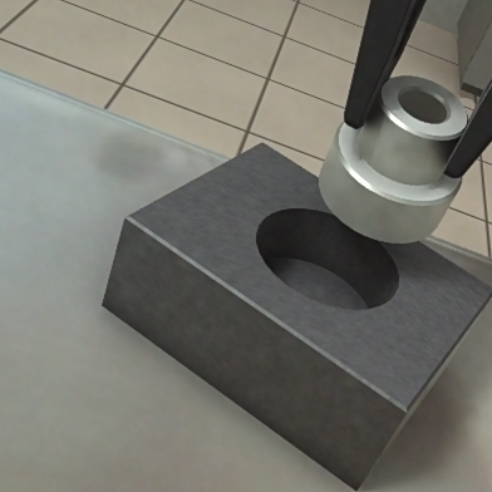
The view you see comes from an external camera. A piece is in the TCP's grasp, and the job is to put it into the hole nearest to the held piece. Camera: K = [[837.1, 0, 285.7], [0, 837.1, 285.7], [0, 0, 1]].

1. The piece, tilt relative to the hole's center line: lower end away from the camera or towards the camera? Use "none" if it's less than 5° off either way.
Away
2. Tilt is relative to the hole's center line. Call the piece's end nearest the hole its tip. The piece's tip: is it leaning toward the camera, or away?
away
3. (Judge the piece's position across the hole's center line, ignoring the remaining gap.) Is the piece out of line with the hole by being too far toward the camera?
No
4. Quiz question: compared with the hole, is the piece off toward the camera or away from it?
Away from it
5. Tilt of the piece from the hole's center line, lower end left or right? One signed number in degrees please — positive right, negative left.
0
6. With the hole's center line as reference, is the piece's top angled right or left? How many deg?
0°
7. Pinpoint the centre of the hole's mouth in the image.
(328, 256)
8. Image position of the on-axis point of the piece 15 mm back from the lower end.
(404, 145)
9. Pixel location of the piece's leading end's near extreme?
(362, 234)
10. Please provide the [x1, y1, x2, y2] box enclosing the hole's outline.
[256, 208, 398, 309]
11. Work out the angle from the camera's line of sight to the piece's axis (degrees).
51
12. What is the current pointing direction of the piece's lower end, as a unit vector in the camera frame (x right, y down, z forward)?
[-0.26, 0.62, 0.74]
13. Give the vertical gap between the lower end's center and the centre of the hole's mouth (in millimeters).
13
